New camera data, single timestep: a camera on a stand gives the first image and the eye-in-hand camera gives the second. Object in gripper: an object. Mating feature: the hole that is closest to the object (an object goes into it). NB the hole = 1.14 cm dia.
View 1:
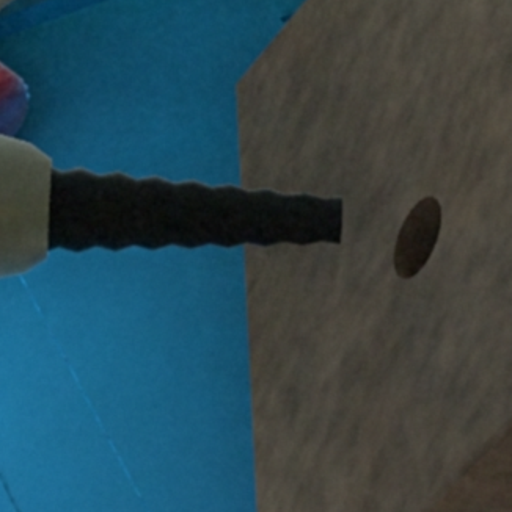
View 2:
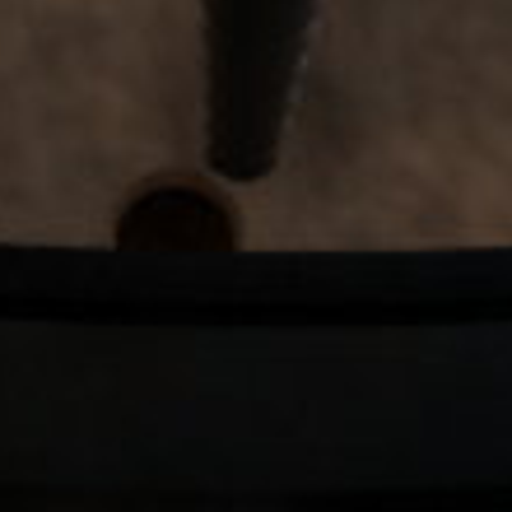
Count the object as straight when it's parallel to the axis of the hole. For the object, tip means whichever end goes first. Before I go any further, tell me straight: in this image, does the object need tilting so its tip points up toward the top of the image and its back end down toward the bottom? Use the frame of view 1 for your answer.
No

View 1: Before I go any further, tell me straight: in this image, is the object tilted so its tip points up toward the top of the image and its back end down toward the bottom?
Yes

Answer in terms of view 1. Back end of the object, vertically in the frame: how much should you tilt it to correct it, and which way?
19°, up

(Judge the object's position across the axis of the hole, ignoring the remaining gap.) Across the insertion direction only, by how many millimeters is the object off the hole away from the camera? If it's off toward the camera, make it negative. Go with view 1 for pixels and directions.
+8.6 mm

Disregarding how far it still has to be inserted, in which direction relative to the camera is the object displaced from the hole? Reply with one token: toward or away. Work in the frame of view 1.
away

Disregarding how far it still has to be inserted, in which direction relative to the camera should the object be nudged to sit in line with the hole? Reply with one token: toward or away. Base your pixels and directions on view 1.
toward

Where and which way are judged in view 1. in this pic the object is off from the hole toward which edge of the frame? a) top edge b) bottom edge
b

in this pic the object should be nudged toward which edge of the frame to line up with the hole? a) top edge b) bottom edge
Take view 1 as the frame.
a

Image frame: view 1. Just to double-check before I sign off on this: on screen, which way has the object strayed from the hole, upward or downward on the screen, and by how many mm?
Downward, 1.5 mm

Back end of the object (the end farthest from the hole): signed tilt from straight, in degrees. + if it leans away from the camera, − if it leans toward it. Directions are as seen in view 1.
21°

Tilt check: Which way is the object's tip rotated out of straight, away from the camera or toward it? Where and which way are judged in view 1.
The tip is rotated 21° toward the camera.
